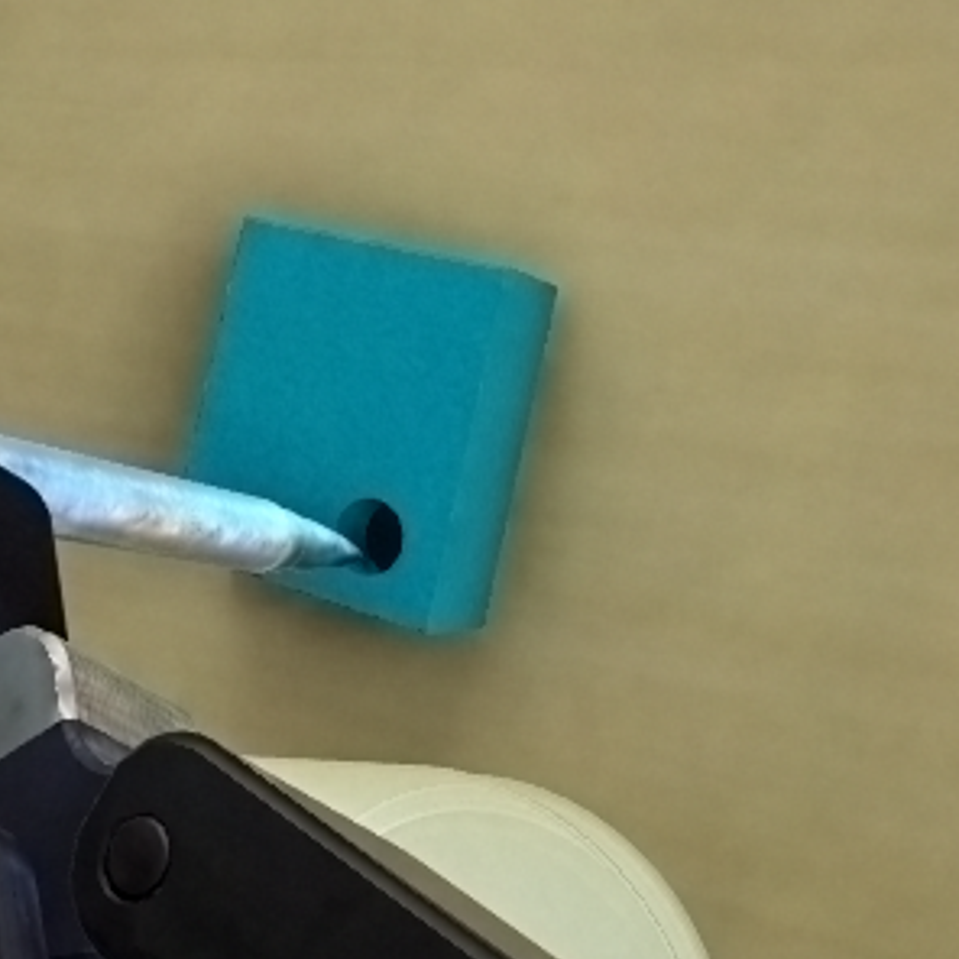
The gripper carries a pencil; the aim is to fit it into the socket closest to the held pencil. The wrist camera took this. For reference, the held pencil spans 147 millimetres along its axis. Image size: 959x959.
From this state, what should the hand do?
Swing the pencil's rear end 5 deg down in the image, pivoting on its leading end. Shift the pencil 2.8 mm up in the image. Then slide it straight in.
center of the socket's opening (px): (368, 536)
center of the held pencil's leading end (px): (361, 557)
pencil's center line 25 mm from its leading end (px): (280, 538)
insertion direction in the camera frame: [0.52, 0.19, 0.83]
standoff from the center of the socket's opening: 1.4 mm
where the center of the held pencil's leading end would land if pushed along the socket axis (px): (365, 557)
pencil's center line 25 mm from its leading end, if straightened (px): (279, 555)
